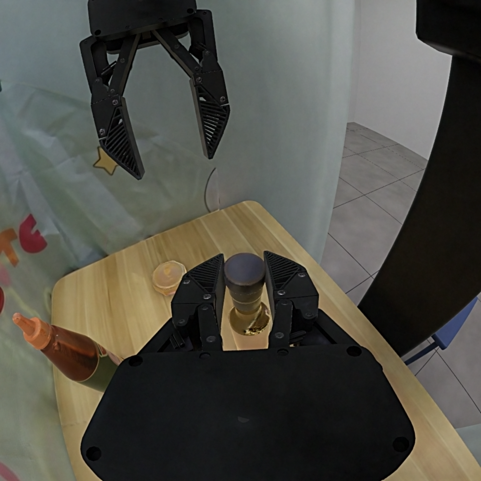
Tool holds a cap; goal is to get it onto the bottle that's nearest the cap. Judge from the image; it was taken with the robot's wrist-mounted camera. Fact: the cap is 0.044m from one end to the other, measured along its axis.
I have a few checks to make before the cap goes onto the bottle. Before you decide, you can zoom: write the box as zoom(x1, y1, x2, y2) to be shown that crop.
zoom(210, 240, 310, 340)
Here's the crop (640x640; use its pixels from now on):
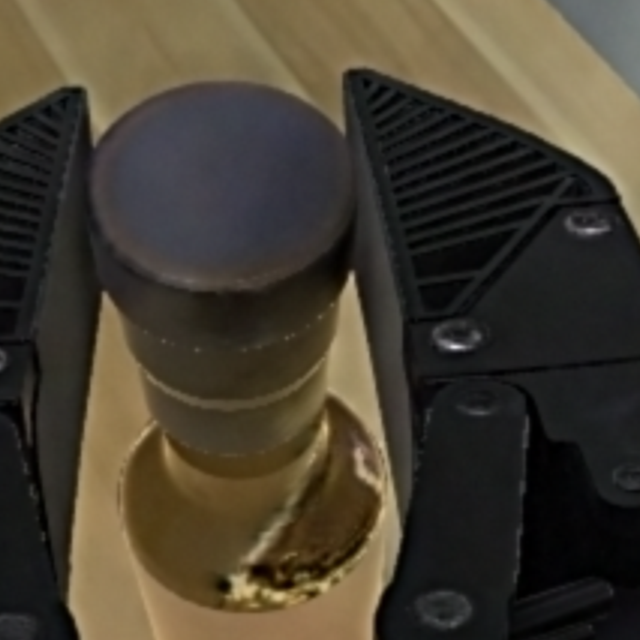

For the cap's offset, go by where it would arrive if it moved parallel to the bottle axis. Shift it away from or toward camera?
Away

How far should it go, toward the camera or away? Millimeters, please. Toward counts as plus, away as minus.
-3 mm

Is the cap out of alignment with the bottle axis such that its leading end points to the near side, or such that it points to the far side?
near side

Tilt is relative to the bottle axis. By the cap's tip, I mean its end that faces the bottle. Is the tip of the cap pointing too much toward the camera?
Yes

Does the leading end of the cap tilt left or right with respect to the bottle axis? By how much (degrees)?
left, 1 degree

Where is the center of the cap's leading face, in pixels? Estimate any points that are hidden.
(234, 375)

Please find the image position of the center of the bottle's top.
(242, 405)

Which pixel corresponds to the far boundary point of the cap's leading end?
(225, 299)

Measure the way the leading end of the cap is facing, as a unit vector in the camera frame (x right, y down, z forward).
[0.07, 0.71, 0.70]

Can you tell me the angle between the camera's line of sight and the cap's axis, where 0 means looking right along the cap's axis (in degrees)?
32 degrees

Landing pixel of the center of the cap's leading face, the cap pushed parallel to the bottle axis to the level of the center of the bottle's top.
(240, 423)

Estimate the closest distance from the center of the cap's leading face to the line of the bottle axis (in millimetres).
3 mm
